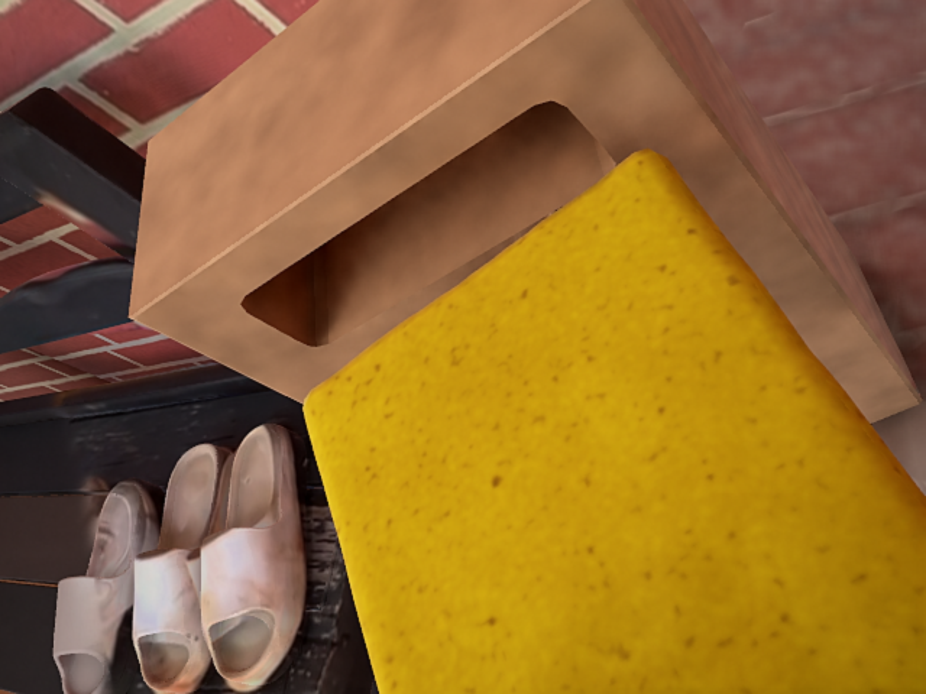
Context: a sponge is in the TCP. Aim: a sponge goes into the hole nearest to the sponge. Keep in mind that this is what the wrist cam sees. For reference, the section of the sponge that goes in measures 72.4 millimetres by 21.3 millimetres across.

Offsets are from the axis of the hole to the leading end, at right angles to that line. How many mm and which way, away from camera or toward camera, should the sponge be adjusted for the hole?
2.7 mm away from the camera.

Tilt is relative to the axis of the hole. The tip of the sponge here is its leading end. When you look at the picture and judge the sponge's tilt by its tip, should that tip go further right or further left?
The tip should go further right.

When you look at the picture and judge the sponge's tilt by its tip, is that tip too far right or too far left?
The tip is too far left.

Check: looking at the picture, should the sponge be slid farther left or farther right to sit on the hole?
Farther left

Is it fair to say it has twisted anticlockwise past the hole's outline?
No

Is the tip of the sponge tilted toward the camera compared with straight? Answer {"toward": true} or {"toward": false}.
{"toward": false}

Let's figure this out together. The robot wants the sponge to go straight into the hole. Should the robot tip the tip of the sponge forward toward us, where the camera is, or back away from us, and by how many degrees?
Forward toward us, 4.5 degrees.
